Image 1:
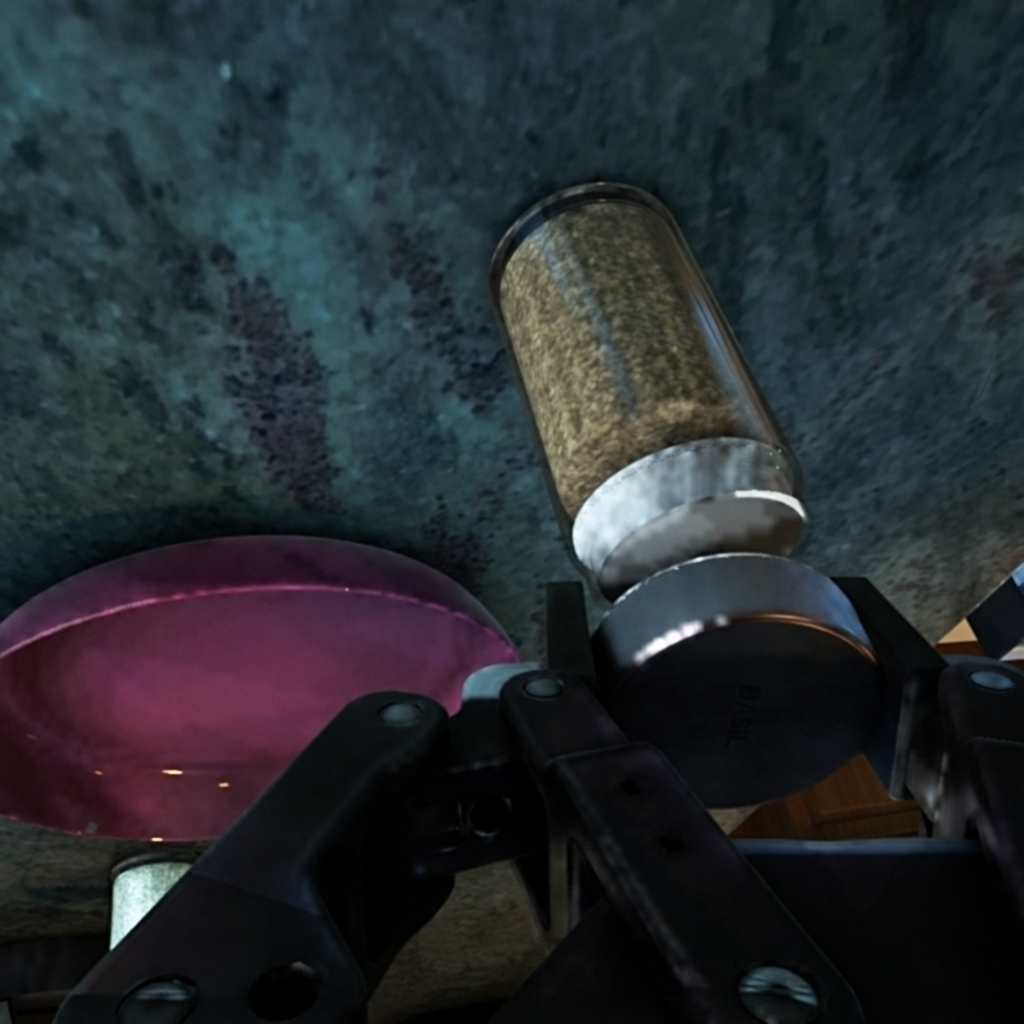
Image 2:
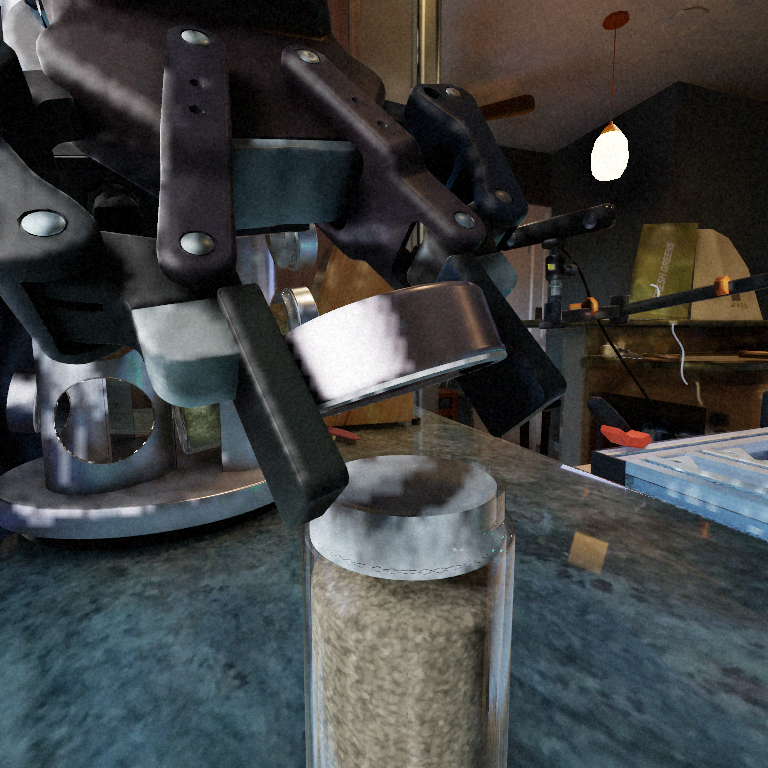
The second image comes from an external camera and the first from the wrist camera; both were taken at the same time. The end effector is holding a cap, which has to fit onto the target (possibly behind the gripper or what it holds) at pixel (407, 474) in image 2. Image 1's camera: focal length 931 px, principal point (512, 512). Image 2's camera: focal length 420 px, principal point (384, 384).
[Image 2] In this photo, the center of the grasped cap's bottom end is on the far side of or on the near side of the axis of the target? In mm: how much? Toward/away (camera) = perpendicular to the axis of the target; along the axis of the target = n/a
near side, 2.1 mm
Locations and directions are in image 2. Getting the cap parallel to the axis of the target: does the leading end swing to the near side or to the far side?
far side
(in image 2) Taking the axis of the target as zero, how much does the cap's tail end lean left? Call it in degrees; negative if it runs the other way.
17
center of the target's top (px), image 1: (701, 563)
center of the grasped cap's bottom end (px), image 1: (719, 656)
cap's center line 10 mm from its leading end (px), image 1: (732, 703)
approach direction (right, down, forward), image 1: [-0.20, -0.79, 0.58]
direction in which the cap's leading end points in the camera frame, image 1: [-0.03, -0.60, 0.80]
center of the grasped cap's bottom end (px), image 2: (397, 392)
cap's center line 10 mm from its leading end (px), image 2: (382, 345)
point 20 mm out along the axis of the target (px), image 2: (406, 379)
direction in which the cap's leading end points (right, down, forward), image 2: [0.30, 0.95, -0.07]
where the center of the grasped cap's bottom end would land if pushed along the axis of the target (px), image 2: (397, 477)
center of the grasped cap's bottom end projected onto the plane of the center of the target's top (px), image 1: (685, 568)
